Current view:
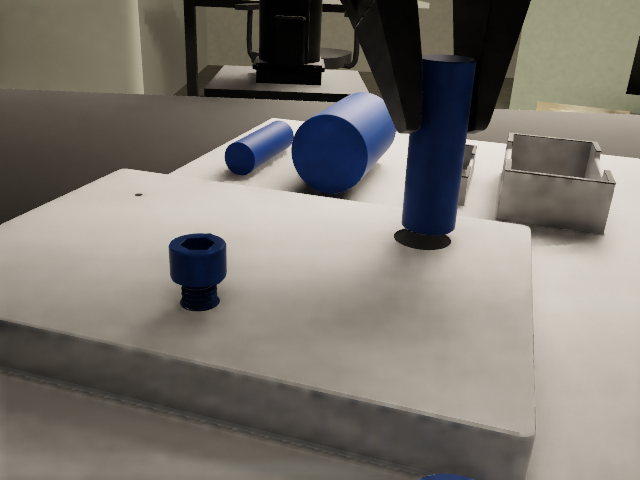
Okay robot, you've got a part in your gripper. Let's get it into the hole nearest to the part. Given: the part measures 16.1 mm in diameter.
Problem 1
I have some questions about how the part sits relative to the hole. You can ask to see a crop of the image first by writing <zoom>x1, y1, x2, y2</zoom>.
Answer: <zoom>270, 30, 530, 290</zoom>
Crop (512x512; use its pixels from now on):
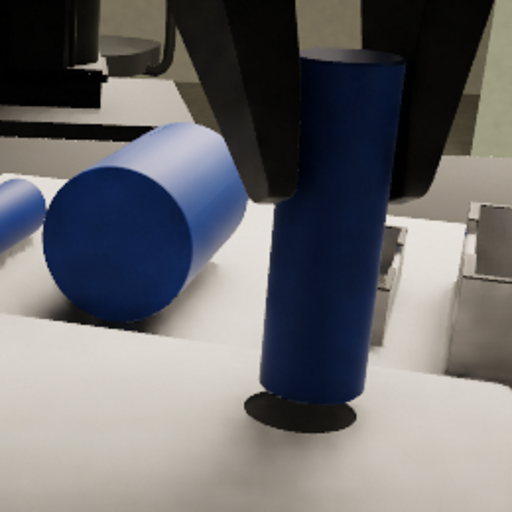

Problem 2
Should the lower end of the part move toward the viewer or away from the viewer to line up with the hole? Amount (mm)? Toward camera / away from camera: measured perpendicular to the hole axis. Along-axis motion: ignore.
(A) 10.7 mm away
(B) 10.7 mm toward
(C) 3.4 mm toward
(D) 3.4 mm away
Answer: C

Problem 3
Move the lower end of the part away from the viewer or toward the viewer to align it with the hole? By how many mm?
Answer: Toward, 3.4 mm

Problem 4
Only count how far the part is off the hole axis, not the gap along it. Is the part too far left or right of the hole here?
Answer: right

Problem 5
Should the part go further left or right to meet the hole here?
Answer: left

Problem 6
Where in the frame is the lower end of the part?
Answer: [311, 385]

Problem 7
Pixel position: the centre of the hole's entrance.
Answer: [299, 409]

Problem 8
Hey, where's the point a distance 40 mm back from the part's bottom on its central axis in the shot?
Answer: [339, 122]

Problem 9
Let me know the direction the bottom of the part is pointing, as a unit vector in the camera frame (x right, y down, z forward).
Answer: [-0.03, 0.92, 0.40]

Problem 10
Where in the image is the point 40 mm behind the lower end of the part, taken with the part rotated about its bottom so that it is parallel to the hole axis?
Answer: [342, 122]

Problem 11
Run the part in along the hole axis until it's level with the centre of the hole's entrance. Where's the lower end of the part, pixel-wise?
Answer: [309, 402]

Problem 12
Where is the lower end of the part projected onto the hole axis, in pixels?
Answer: [301, 393]

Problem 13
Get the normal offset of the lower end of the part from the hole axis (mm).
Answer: 3.6 mm
